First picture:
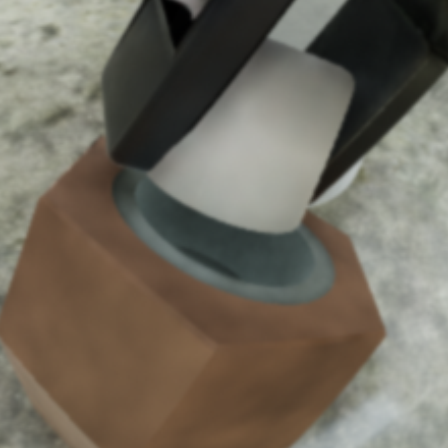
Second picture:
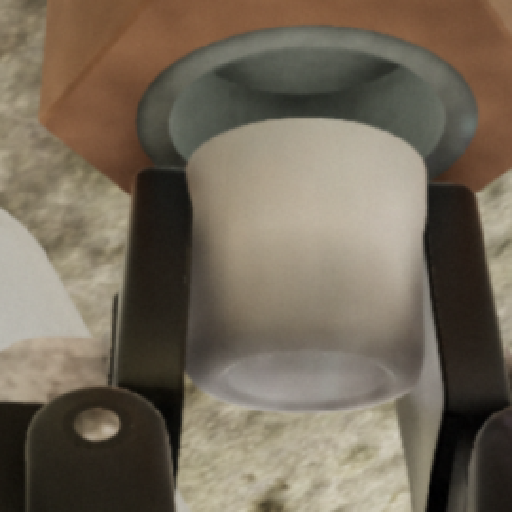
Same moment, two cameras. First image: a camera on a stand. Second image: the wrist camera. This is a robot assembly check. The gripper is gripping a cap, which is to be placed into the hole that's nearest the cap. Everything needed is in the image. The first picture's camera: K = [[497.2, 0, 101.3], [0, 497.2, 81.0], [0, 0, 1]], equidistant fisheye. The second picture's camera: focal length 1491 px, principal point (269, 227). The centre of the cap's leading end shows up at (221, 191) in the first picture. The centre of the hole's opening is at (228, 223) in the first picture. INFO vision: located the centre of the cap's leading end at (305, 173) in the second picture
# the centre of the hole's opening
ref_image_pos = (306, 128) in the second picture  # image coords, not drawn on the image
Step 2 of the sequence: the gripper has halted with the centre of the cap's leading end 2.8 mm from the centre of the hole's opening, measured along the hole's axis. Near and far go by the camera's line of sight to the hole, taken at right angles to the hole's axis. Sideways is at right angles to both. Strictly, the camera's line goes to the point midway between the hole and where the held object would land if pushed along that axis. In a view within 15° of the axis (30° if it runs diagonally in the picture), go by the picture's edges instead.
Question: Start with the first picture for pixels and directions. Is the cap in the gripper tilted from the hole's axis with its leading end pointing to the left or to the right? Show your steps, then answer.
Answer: Leading end at (221, 191)
20 mm back along its center line: (269, 70)
If it were straight, that would be at (274, 73)
The difference has a component of 5.8 px to the left
At about 6.69 px/mm, that's 5.8 / 6.69 = 0.9 mm
Its back end leans asin(0.9 / 20) = 3° that way, so its leading end points to the right
So: Right
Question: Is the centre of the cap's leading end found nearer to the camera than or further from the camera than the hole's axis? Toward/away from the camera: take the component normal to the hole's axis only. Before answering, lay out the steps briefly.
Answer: The first picture: leading end at (221, 191), hole at (228, 223)
The second picture: leading end at (305, 173), hole at (306, 128)
Let g be the gap along the axis, d the offset away from the first picture's camera, and s the offset to the right in the first picture
s ≈ -3.1 mm
In the first picture it looks 4.1 mm out along the axis: 0.91 g + 0.4 d + 0.01 s = 4.1
In the second picture it looks -0.3 mm across the axis (right is positive): -0.67 d - 0.74 s = -0.3
Solving: g = 2.8 mm, d = 3.9 mm
So: Further
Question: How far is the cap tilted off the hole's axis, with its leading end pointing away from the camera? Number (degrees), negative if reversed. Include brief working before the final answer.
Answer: If it were straight, the cap would be seen about 69° from end-on
It's seen about 73° from end-on
Its back end leans 73 - 69 = 4° further from the camera, so its leading end points nearer to the camera
So: -4
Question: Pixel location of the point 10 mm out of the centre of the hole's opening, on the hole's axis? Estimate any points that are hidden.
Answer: (256, 166)
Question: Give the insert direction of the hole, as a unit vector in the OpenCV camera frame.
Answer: [-0.33, 0.91, 0.25]
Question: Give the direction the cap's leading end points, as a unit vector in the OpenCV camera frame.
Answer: [-0.32, 0.93, 0.17]
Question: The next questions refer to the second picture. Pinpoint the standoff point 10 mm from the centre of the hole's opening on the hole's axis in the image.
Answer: (308, 208)
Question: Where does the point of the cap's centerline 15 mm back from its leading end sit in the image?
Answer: (305, 300)
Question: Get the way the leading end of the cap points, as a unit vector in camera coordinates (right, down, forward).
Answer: [0.00, -0.91, 0.41]
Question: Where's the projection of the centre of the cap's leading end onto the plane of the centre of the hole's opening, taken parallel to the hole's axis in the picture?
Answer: (304, 152)
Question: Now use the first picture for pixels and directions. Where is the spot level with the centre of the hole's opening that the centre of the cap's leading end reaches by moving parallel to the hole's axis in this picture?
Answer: (214, 206)
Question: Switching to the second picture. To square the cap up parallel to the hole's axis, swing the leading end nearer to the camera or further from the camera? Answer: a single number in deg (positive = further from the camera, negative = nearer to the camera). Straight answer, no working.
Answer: 5
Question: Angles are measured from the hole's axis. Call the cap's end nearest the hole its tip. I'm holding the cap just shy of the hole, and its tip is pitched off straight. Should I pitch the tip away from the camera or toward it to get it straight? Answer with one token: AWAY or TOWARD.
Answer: AWAY
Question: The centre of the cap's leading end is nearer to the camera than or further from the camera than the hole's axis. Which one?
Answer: Further
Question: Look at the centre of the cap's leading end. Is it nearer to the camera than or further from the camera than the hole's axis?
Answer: Further
